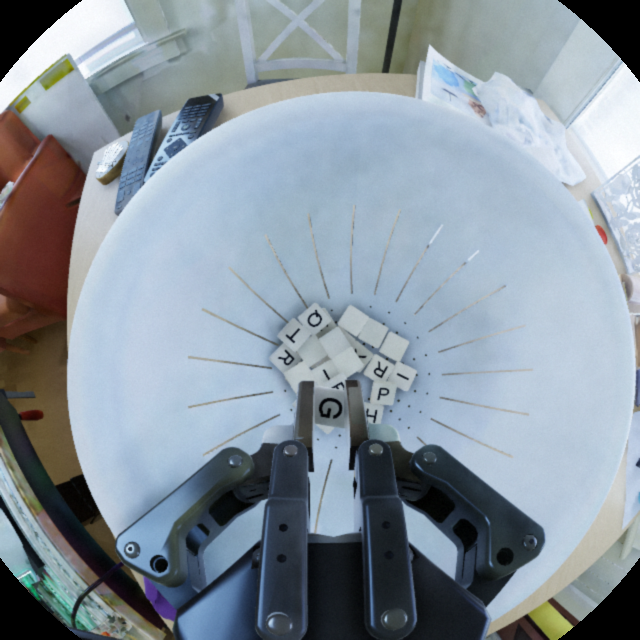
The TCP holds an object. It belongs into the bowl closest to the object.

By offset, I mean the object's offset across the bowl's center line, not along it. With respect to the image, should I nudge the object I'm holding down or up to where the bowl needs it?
up
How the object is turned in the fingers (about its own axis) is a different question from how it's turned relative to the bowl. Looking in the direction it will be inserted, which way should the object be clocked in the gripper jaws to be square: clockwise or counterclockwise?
Counterclockwise
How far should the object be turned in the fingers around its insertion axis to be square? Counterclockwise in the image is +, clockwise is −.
11°
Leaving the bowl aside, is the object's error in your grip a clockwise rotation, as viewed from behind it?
Yes
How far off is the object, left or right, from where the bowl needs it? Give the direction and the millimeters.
24.5 mm left
